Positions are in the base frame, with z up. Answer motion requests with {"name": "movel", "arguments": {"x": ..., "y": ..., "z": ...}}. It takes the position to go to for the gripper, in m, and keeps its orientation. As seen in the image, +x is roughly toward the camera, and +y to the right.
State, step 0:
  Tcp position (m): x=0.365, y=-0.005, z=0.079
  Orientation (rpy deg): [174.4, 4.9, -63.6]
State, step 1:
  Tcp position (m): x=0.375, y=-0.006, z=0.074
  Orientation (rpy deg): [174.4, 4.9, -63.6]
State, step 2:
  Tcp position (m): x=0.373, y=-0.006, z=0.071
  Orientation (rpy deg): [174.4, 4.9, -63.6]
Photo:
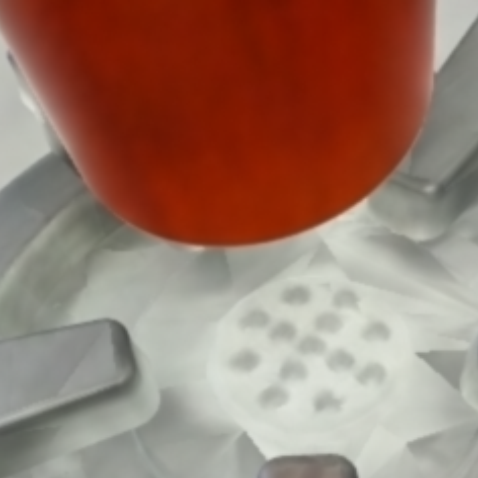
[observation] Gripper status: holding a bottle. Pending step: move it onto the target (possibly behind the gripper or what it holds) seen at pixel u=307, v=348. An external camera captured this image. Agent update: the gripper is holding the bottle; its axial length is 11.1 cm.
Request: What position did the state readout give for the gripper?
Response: x=0.373, y=-0.006, z=0.071
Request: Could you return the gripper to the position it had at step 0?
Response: {"name": "movel", "arguments": {"x": 0.365, "y": -0.005, "z": 0.079}}
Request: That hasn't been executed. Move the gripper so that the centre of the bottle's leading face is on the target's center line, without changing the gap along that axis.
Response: {"name": "movel", "arguments": {"x": 0.377, "y": -0.002, "z": 0.071}}
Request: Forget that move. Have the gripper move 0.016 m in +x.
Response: {"name": "movel", "arguments": {"x": 0.389, "y": -0.006, "z": 0.071}}
